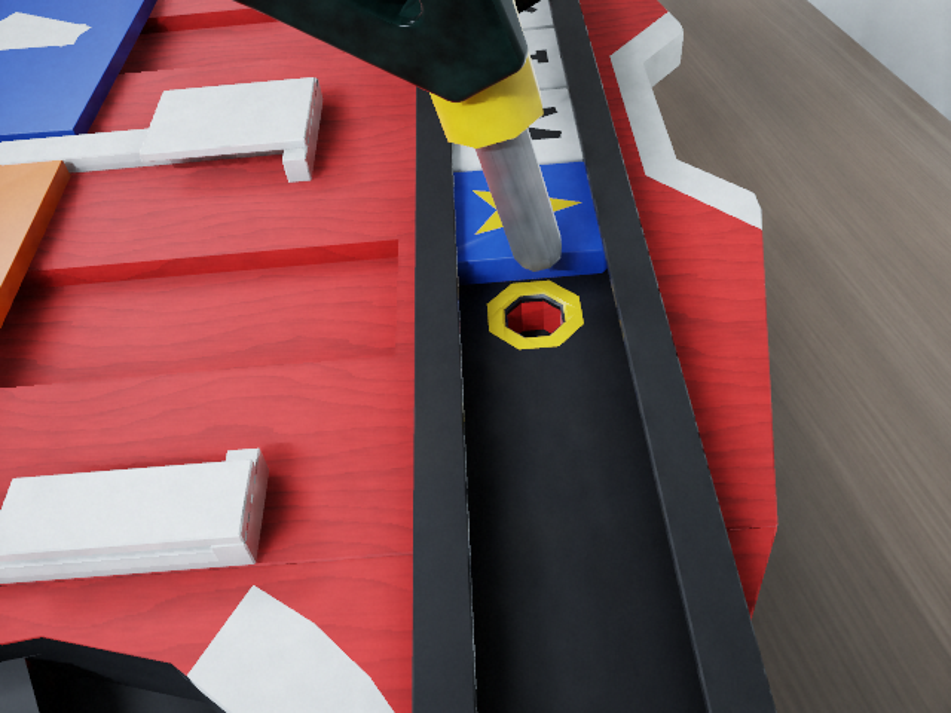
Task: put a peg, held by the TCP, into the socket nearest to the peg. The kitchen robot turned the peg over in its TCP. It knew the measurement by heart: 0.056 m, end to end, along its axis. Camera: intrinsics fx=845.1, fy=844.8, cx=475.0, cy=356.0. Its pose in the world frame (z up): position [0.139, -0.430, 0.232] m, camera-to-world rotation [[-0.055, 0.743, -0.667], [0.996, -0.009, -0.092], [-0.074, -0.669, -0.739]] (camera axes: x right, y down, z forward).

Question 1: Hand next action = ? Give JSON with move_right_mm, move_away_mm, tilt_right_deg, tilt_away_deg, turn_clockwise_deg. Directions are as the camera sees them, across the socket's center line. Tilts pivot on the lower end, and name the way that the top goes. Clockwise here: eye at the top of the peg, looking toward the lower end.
{"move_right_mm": -1.6, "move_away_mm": -4.3, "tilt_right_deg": 14, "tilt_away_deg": -3, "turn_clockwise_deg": 0}
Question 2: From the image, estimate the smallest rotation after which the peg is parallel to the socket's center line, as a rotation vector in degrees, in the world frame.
[-14, 3, 0]
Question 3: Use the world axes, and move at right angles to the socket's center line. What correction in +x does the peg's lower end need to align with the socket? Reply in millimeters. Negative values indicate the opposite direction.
+4.4
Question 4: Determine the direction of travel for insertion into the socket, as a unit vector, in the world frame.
[0.00, 0.00, -1.00]
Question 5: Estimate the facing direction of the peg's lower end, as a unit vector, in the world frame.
[0.05, 0.24, -0.97]
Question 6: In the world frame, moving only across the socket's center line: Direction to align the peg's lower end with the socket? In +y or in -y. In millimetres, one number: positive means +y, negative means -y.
-1.5
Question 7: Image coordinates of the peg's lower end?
(541, 259)
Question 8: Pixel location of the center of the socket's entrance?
(534, 313)
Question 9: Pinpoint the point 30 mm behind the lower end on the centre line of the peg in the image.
(495, 119)
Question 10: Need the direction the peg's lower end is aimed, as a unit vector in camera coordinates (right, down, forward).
[0.30, 0.69, 0.66]
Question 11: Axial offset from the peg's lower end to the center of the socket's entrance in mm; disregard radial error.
10.0 mm
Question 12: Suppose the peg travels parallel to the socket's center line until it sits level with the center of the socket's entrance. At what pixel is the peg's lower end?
(542, 297)
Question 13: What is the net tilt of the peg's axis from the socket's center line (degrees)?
14.0°
